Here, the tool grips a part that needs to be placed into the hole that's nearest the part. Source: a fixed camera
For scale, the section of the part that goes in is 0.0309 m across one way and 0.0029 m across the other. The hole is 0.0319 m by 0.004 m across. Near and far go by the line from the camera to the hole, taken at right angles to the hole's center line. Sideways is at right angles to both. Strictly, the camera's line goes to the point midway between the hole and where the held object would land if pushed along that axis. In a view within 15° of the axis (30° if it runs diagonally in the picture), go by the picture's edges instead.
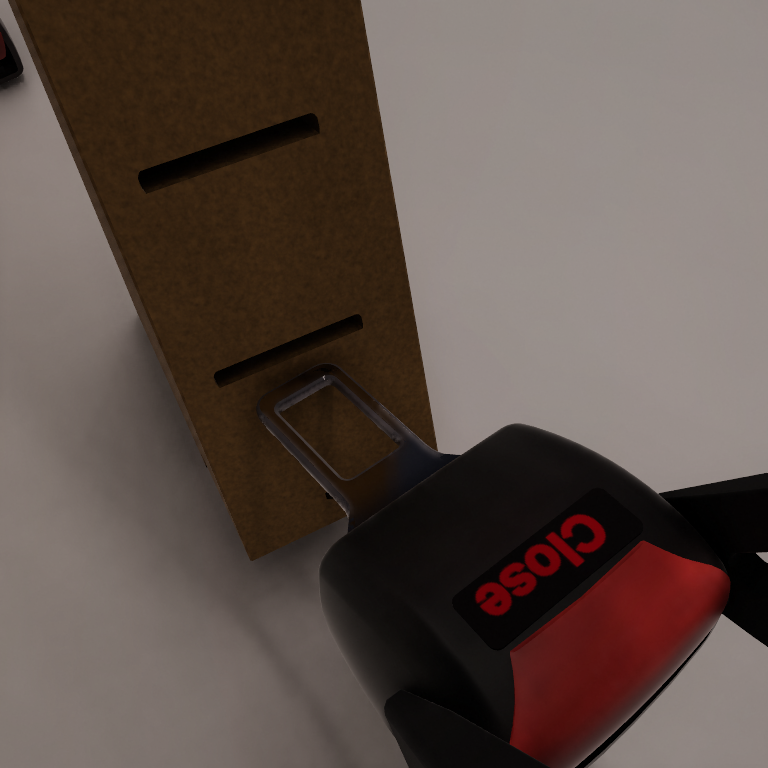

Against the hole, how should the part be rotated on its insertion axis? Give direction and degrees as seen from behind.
Anticlockwise 2.1°

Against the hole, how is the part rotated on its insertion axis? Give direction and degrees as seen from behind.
Clockwise 2.1°

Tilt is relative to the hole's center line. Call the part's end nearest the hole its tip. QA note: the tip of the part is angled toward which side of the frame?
Left

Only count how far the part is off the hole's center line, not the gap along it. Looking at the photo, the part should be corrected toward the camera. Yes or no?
Yes

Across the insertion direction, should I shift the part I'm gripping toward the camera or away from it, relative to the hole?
I should shift it toward the camera.

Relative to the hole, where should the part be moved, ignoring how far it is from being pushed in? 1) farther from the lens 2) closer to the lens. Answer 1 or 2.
2

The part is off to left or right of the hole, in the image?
Left

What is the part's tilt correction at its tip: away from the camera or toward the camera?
The tip needs 12.1° away from the camera.

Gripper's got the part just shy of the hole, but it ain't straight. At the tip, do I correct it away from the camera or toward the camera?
Away
